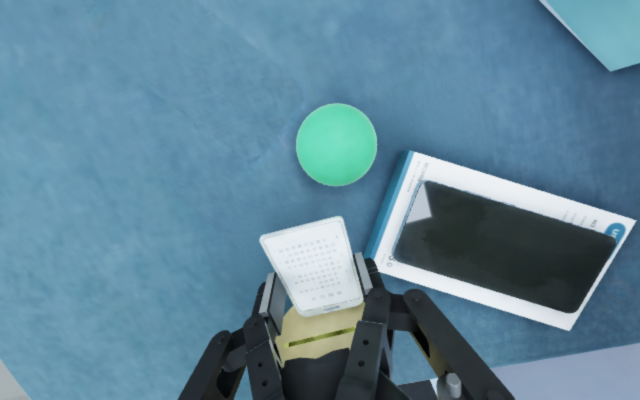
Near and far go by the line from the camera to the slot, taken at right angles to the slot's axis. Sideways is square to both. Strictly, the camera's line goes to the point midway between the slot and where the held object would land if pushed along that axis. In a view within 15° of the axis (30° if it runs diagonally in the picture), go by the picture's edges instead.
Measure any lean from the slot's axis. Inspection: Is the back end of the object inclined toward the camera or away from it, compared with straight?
The back end is inclined 3° toward the camera.
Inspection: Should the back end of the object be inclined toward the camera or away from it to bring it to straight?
The back end should be inclined 3° away from the camera.
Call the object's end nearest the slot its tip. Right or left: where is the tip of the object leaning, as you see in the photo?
left
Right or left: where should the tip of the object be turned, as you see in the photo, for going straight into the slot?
right
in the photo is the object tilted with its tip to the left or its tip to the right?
left
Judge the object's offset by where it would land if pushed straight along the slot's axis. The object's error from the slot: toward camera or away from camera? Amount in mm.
Away from camera, 13 mm.
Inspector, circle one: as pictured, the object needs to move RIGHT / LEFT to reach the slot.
Left
